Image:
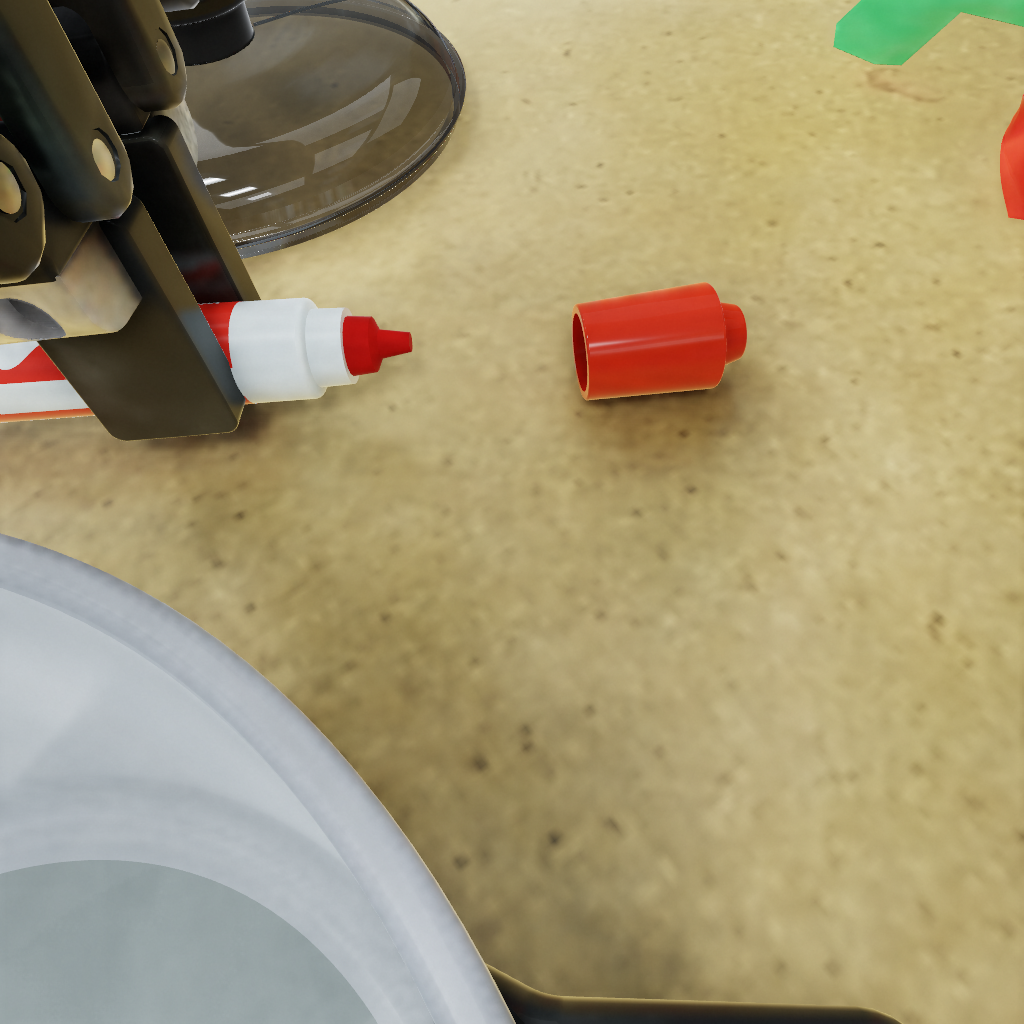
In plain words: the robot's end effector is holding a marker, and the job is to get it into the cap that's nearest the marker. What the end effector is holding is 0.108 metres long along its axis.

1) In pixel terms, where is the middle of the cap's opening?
[579, 352]
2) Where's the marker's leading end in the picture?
[410, 341]
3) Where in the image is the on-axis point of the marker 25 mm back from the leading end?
[261, 352]
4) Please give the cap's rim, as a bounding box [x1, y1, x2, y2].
[572, 313, 587, 391]
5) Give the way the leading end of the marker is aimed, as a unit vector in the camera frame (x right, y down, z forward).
[1.00, -0.06, -0.05]
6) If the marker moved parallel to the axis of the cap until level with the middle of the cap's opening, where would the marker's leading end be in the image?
[579, 319]
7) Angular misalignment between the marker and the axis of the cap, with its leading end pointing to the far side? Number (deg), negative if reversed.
-6.1
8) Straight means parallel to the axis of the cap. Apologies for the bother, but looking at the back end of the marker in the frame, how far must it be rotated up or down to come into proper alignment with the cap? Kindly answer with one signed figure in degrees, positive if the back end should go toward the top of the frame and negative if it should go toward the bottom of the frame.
-3.5°
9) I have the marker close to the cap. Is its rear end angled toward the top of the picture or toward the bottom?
Top
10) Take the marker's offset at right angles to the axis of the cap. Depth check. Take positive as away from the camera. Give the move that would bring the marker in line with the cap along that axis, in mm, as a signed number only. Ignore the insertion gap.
+3.8
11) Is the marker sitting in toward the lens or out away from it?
in
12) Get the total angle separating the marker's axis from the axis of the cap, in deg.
7.0°
